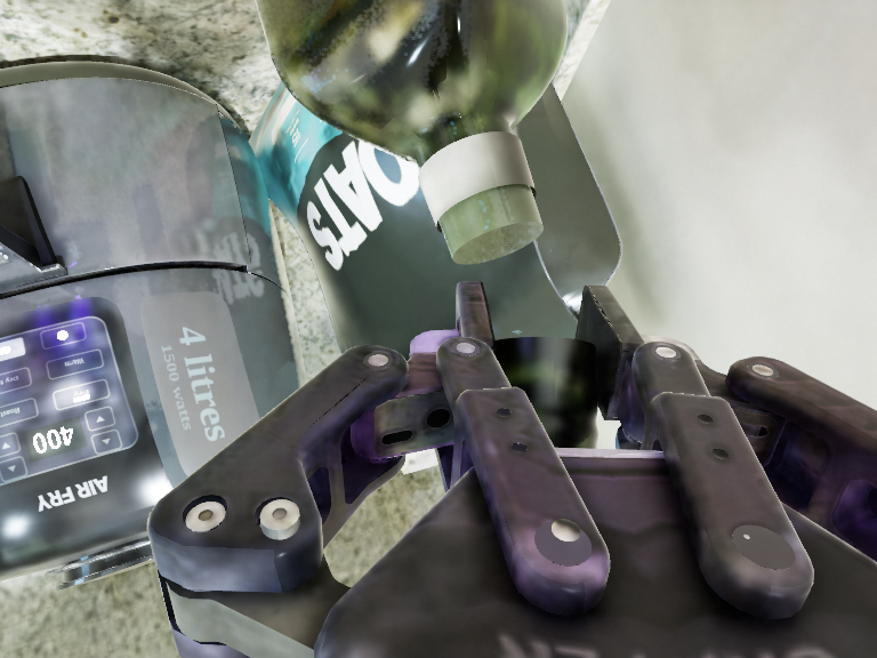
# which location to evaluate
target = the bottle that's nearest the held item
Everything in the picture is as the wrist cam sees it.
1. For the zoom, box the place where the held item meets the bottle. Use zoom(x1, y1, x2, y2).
zoom(360, 130, 700, 470)
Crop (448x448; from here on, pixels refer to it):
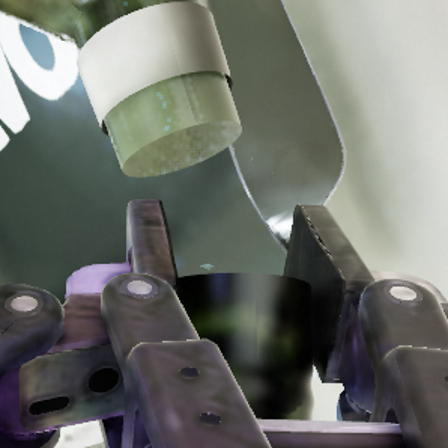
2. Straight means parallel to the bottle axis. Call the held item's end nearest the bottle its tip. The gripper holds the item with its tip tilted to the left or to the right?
The tip is tilted to the right.
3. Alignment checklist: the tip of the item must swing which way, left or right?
left
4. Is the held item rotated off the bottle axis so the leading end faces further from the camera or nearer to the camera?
Further
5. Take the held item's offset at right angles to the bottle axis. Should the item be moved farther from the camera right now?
Yes
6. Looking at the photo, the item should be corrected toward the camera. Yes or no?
No
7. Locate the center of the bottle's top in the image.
[181, 150]
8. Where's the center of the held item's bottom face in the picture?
[232, 288]
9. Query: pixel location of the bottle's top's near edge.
[175, 131]
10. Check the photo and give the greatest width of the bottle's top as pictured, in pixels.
128
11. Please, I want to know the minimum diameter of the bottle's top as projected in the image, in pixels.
38
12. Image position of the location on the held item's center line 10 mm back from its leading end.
[233, 338]
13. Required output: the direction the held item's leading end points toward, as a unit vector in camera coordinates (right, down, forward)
[0.03, -0.98, 0.22]
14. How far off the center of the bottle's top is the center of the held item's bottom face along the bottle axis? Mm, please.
32 mm
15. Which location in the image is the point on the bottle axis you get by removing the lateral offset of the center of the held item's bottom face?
[231, 292]
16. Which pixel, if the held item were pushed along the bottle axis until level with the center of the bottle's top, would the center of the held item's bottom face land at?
[181, 142]
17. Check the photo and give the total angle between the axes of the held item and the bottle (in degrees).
18.9
